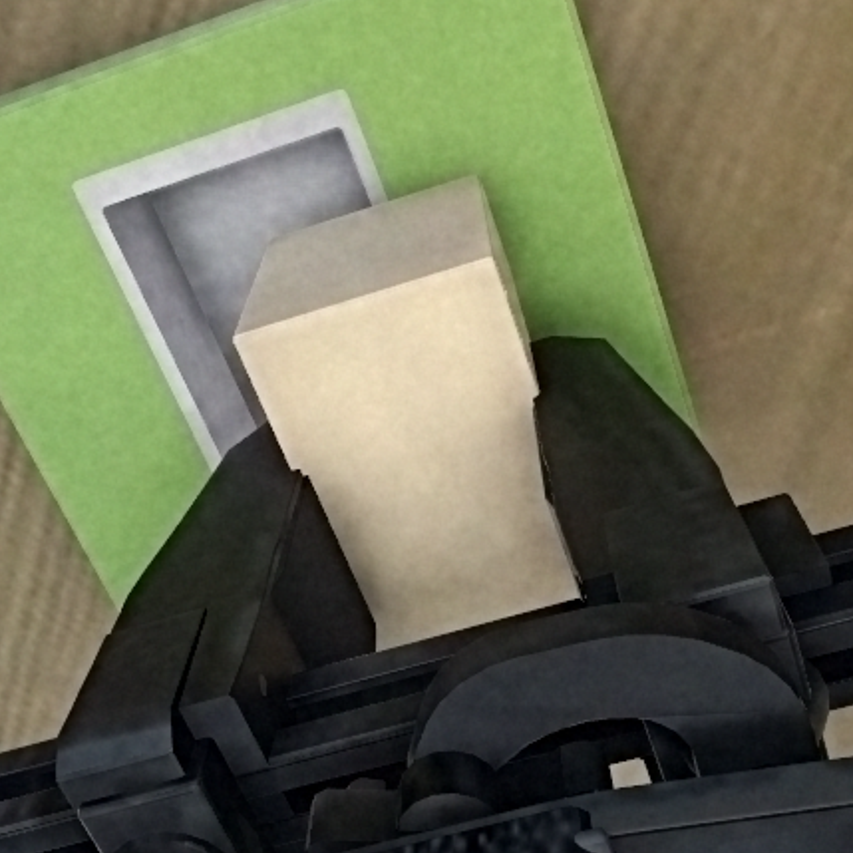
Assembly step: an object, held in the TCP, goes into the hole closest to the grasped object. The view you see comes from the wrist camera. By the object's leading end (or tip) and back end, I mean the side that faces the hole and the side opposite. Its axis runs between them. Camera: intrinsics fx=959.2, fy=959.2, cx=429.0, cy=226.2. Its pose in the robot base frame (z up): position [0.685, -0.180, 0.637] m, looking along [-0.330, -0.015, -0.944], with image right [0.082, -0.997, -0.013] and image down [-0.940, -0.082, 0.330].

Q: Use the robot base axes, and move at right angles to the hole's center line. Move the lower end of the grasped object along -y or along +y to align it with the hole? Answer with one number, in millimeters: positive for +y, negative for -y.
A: 19.3
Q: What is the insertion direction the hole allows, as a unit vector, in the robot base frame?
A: [0.00, 0.00, -1.00]
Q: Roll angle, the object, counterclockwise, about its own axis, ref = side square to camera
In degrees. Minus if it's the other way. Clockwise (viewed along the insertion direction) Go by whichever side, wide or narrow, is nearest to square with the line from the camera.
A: 16
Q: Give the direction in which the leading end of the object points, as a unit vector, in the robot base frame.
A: [0.01, 0.02, -1.00]
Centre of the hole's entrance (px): (312, 383)
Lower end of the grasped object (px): (445, 402)
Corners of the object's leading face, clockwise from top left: (268, 238), (478, 171), (602, 547), (418, 597)
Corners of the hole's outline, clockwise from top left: (100, 208), (340, 125), (501, 538), (289, 598)
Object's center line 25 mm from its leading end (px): (449, 509)
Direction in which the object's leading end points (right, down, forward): [0.00, -0.34, 0.94]
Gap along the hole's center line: 1.3 mm
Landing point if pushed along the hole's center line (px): (445, 397)
